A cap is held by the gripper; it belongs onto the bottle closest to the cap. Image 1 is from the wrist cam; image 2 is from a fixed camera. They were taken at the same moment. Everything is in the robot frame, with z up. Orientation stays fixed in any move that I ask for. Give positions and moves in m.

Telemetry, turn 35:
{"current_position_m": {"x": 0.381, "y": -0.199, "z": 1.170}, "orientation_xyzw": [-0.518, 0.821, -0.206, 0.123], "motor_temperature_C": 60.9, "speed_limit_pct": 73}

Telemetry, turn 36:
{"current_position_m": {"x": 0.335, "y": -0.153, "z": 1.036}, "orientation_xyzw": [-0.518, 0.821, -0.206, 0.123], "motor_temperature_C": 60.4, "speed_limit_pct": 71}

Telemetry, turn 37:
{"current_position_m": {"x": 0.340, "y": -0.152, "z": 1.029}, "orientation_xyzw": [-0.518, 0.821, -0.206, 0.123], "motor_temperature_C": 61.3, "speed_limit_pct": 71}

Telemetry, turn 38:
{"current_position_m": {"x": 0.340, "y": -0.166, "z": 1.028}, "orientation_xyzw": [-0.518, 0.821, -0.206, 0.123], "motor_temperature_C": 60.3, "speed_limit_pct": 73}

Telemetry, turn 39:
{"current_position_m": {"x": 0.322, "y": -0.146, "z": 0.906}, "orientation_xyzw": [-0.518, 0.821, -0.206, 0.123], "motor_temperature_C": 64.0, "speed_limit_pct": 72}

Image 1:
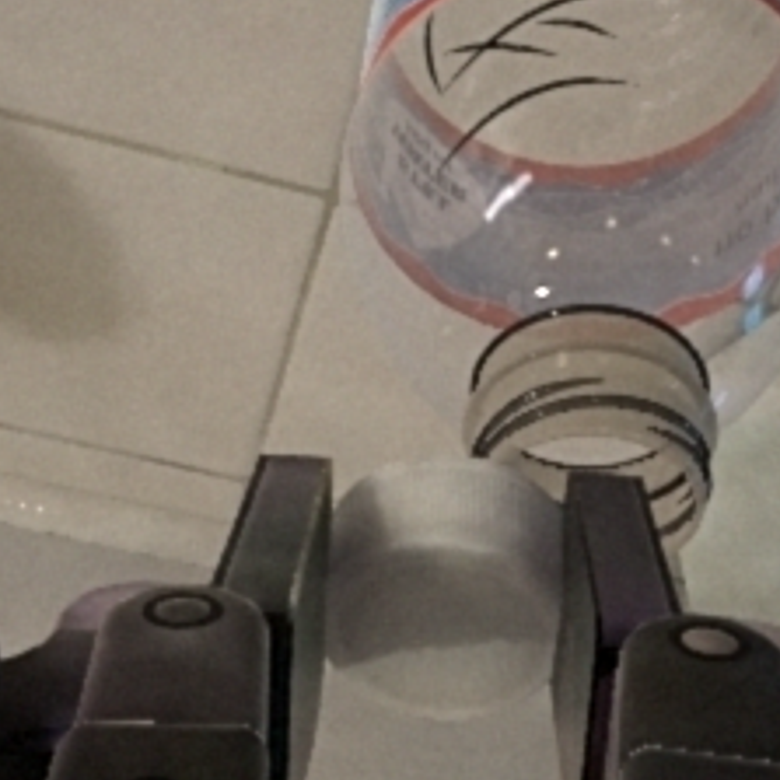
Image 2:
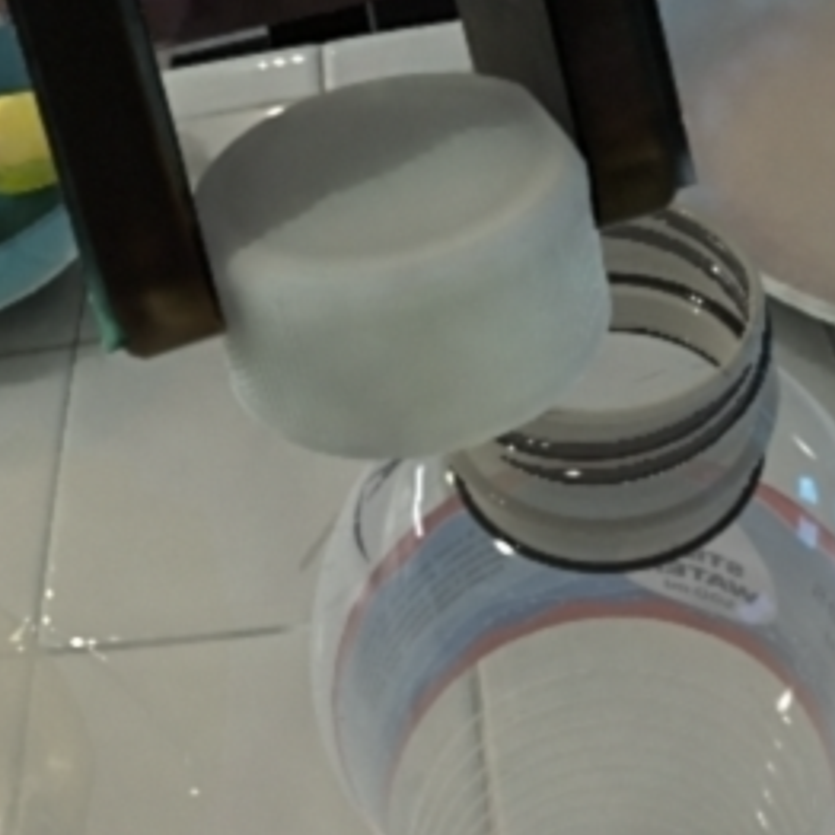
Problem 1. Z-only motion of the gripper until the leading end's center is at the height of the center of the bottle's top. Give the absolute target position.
{"x": 0.322, "y": -0.146, "z": 0.901}

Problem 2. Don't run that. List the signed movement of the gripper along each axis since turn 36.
{"x": -0.013, "y": 0.007, "z": -0.130}
